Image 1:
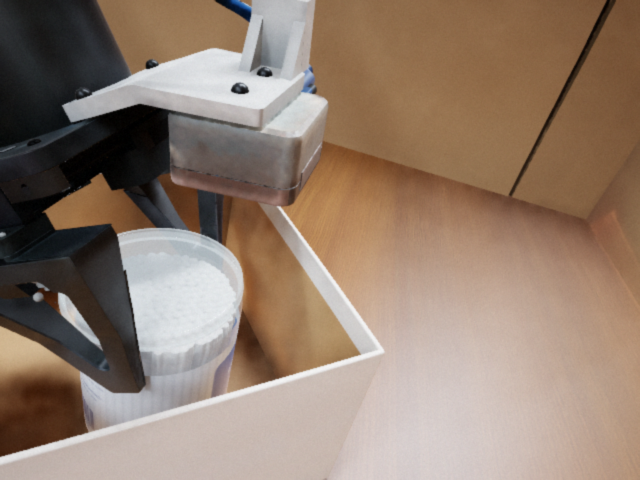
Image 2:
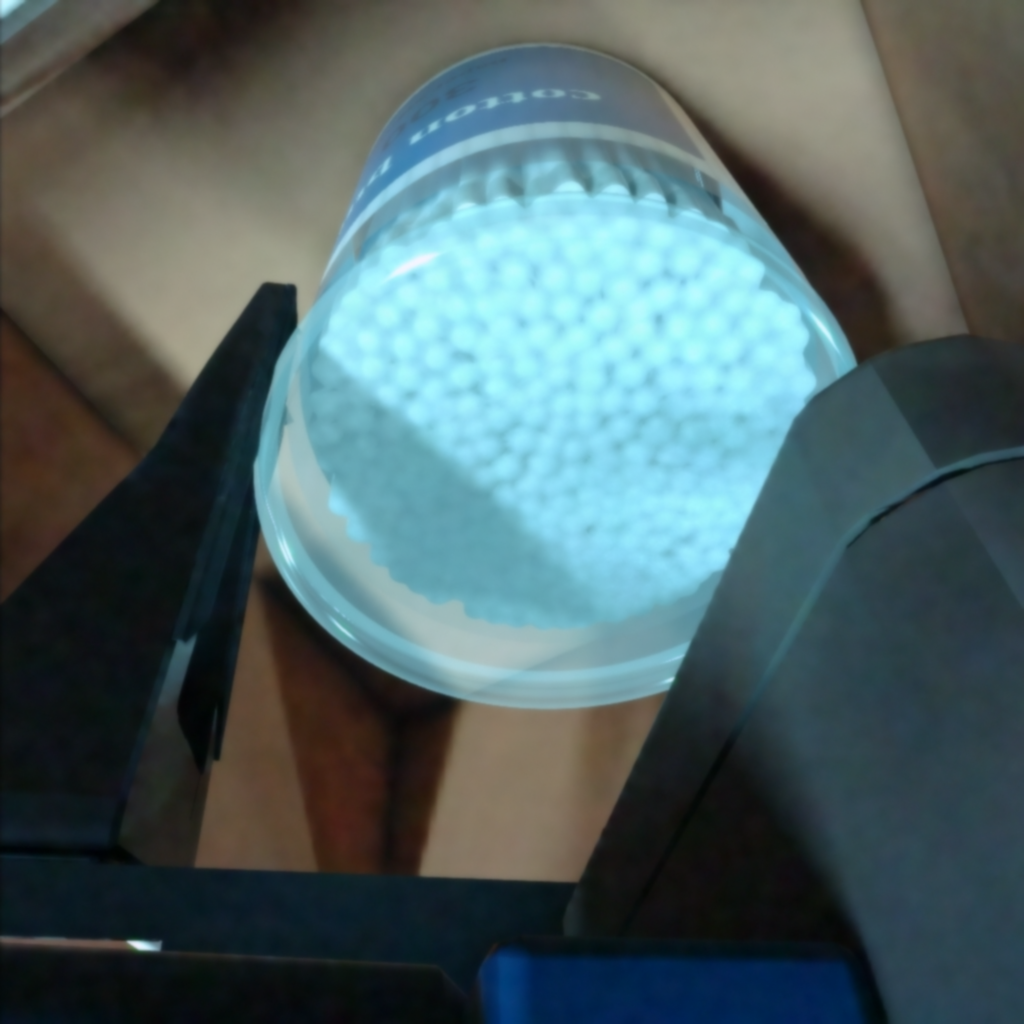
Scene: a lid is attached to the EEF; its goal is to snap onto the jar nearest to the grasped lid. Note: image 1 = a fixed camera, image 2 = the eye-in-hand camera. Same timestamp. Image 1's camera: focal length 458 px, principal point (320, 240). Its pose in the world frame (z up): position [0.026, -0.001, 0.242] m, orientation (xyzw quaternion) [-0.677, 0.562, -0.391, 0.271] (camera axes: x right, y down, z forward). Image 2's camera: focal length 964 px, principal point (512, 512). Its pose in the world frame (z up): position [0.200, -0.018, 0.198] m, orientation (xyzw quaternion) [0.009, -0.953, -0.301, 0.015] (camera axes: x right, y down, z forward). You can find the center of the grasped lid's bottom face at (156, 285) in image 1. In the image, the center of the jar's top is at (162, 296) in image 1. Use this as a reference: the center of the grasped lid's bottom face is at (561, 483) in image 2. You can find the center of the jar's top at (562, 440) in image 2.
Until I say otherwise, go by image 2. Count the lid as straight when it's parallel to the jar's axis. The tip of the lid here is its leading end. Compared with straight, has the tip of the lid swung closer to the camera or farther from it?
closer
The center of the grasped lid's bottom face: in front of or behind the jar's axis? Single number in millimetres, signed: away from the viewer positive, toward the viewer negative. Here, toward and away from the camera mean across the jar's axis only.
+3.3
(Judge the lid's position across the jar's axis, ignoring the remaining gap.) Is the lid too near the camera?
No
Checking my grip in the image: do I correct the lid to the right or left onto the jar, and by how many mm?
Right, 0.9 mm
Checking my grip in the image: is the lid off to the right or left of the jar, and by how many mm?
Left, 0.9 mm
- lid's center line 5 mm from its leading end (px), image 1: (156, 277)
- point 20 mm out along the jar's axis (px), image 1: (164, 264)
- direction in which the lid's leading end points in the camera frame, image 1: [-0.15, 0.82, 0.56]
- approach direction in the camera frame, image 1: [-0.22, 0.81, 0.55]
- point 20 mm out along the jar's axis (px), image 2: (573, 525)
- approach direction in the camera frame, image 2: [-0.02, -0.58, 0.82]
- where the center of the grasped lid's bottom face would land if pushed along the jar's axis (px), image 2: (558, 461)
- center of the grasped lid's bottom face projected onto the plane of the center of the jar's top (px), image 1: (156, 294)
